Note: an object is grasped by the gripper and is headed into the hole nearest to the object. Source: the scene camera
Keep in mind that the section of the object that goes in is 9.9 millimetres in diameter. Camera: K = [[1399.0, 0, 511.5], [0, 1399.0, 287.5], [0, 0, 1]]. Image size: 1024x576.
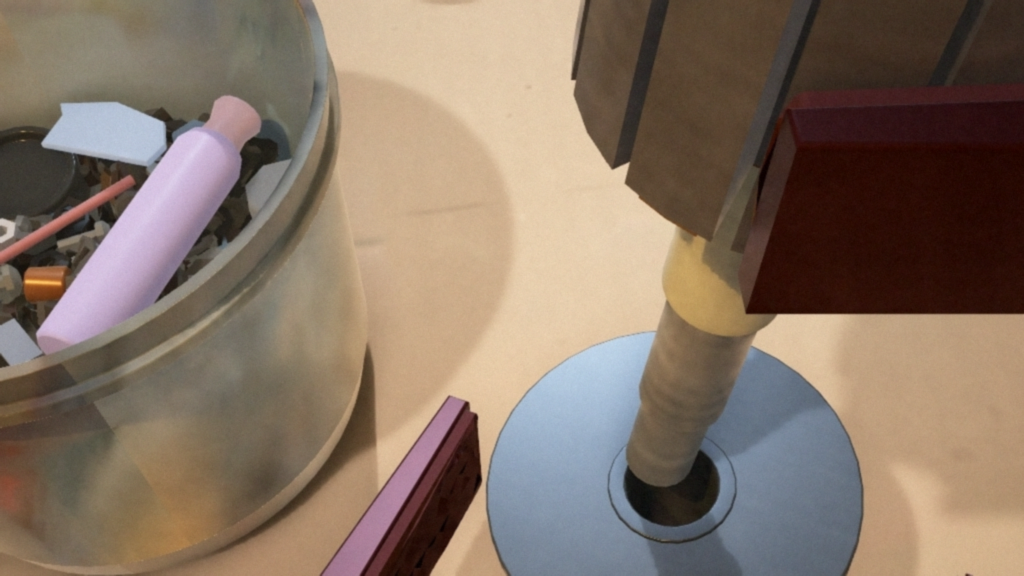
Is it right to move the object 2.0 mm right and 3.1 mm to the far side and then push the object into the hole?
No. That move goes the wrong way. Swing the object's top 11° left, pivoting on its bottom. Shift the object 2.0 mm right and 3.1 mm to the near side. Then slide it straight in.
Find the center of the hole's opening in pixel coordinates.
(671, 483)
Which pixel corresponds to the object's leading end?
(657, 459)
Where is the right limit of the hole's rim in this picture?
(719, 483)
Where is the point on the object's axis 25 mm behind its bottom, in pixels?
(690, 370)
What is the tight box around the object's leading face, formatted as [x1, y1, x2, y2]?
[624, 430, 691, 489]
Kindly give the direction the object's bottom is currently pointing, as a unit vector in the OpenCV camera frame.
[-0.09, 0.57, 0.82]
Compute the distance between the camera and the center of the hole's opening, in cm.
20.9 cm
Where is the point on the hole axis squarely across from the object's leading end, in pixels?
(671, 478)
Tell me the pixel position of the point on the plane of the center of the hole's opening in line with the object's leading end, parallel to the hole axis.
(658, 464)
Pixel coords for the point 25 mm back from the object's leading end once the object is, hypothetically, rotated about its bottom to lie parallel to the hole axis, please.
(655, 368)
